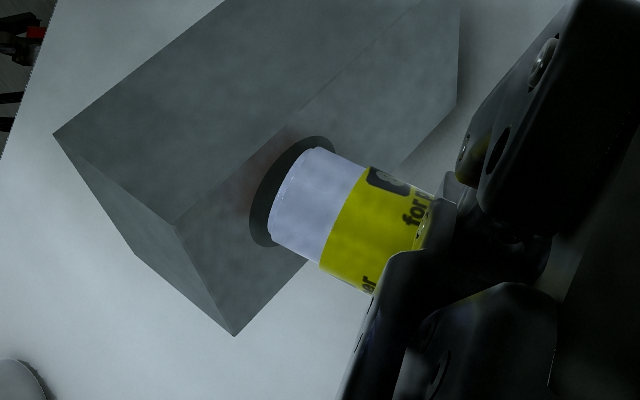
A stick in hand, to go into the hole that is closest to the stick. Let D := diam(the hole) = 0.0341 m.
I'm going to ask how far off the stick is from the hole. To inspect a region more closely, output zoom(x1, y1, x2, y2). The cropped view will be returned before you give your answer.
zoom(120, 0, 470, 350)
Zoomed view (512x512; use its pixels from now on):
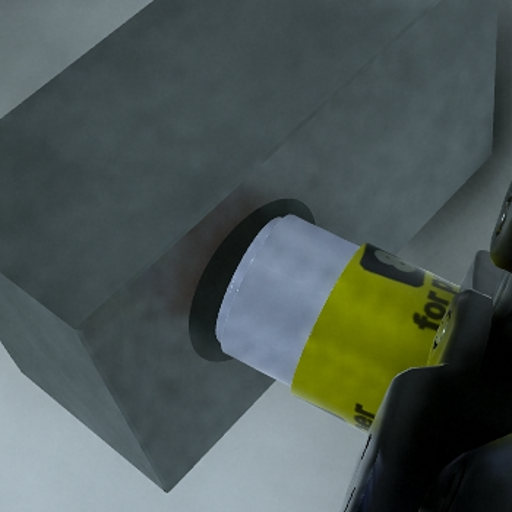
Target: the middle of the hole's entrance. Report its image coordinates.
(255, 282)
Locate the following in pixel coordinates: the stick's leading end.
(248, 278)
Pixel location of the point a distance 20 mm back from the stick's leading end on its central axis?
(350, 329)
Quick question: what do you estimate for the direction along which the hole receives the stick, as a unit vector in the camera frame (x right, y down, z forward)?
[-0.74, -0.47, 0.47]
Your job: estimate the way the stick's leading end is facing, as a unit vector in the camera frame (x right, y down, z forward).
[-0.88, -0.44, 0.17]
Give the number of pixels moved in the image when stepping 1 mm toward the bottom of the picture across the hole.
5.4
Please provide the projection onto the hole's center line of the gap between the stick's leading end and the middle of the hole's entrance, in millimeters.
4 mm
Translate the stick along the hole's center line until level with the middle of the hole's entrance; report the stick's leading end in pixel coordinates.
(231, 267)
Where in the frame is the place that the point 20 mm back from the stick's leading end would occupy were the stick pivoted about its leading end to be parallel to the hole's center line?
(336, 335)
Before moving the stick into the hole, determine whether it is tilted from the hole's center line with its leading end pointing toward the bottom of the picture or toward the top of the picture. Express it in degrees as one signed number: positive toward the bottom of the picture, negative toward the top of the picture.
6
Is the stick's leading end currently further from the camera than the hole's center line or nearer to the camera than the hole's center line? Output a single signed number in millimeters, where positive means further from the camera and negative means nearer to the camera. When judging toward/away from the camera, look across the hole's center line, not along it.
-10
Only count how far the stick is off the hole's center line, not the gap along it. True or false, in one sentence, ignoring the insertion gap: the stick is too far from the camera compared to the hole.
False, it is not too far from the camera.
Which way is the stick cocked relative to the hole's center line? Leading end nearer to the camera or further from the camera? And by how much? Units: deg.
nearer, 18°
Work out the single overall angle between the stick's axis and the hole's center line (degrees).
19°
